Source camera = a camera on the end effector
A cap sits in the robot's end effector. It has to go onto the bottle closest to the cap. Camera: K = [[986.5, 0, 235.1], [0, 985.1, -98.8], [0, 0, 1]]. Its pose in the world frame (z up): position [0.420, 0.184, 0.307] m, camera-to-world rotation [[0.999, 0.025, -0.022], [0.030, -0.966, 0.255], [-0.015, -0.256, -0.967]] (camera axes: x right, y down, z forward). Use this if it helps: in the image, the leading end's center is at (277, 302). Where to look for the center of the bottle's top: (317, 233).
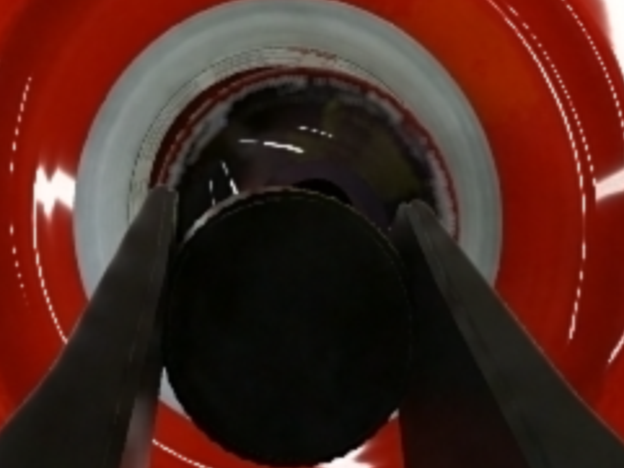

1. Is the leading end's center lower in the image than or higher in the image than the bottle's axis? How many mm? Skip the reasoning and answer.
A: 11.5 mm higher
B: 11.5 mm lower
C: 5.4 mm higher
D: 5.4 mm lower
D

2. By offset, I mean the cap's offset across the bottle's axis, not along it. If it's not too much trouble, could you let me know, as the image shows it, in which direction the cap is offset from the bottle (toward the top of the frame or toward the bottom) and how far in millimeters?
Toward the bottom of the frame, 5.4 mm

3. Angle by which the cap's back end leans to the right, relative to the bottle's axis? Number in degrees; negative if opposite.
3

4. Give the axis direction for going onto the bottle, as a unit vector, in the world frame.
[0.00, 0.00, -1.00]

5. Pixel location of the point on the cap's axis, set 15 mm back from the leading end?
(287, 317)

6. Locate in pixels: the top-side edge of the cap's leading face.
(275, 184)

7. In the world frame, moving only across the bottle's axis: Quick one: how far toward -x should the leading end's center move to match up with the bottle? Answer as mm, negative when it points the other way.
-7.1

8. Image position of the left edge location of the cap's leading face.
(163, 302)

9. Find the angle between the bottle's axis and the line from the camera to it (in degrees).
5

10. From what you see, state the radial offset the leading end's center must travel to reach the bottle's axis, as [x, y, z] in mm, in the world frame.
[7.1, 5.6, 0.0]

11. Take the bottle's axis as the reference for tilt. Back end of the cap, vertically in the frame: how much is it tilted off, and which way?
2°, up

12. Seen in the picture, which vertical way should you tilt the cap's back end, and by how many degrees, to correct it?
Down, 2°

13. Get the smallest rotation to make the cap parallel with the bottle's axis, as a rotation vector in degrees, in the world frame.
[2, -3, 0]

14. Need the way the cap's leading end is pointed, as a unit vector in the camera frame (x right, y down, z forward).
[-0.03, 0.29, 0.96]

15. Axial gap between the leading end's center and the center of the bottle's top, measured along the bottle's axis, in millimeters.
Unclear from nearly end-on: about 33 to 50 mm. A side view would settle it.

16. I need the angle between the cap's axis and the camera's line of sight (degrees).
7

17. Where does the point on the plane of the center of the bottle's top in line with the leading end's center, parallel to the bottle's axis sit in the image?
(271, 270)
